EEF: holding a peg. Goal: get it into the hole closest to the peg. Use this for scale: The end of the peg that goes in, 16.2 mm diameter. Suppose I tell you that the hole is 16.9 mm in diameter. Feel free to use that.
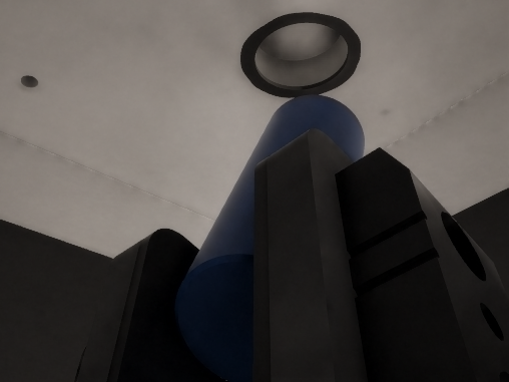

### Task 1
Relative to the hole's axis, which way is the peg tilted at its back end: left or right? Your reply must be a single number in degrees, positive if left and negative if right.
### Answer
10

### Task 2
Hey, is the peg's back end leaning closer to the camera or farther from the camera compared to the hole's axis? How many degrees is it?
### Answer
31° closer
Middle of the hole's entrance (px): [301, 58]
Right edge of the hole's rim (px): [348, 51]
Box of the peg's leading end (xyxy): [266, 93, 364, 184]
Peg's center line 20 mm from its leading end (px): [295, 192]
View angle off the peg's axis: 23°
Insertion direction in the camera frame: [0.02, -0.78, 0.62]
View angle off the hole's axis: 45°
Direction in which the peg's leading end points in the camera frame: [0.30, -0.37, 0.88]
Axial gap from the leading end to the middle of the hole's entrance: 19.6 mm
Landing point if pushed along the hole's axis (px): [304, 57]
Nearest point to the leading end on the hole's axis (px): [311, 141]
